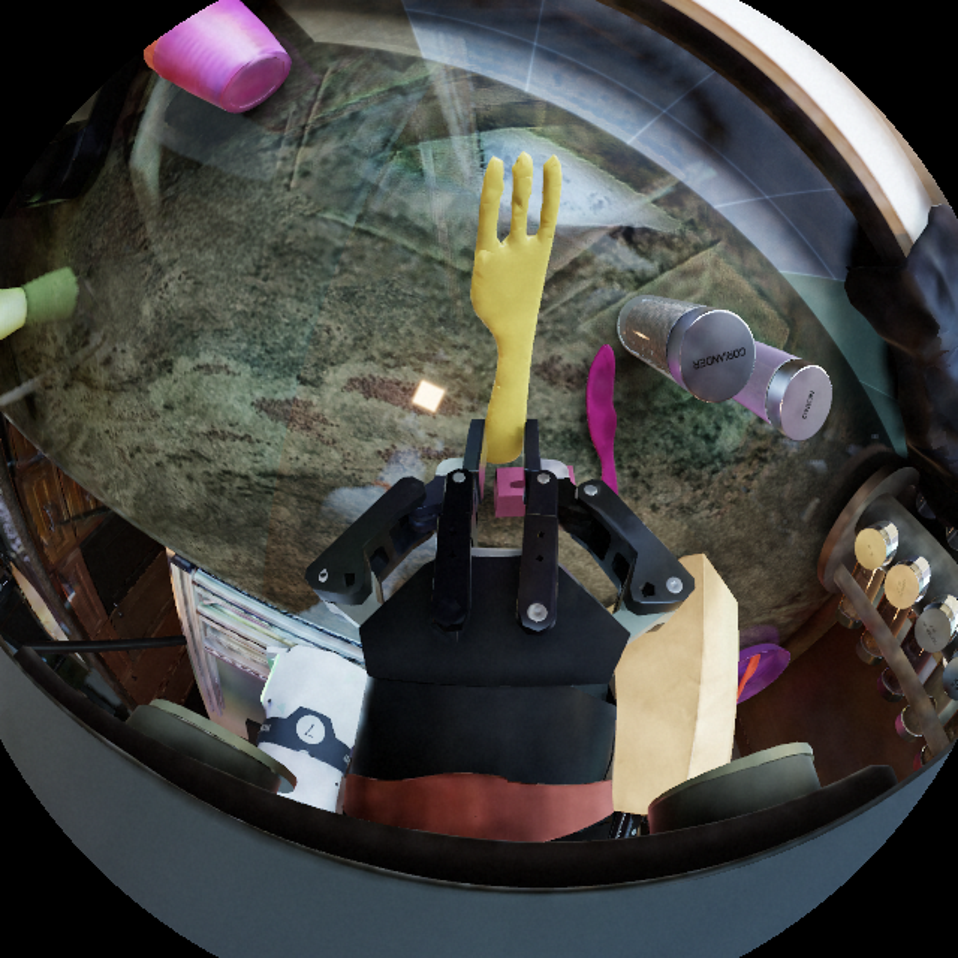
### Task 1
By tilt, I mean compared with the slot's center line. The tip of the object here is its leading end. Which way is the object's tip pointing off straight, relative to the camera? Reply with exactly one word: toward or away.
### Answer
away
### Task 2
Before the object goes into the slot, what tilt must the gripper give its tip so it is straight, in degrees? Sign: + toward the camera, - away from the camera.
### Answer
+2°
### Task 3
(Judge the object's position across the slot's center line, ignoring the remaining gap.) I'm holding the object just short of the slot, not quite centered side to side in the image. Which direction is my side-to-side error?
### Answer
Leftward.
